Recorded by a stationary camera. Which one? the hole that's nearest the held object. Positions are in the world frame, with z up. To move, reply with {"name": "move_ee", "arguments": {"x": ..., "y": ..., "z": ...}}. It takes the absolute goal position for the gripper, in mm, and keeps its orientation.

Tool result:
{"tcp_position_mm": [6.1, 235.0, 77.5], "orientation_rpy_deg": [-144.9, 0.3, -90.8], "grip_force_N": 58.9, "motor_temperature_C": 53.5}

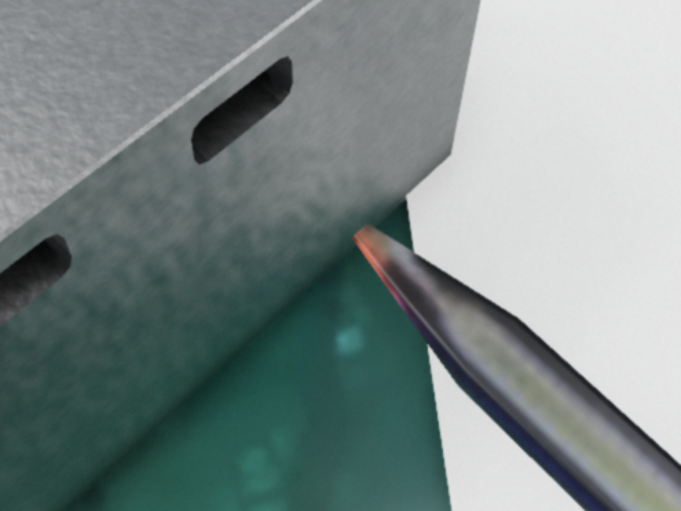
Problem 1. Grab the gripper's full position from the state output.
[6.1, 235.0, 77.5]
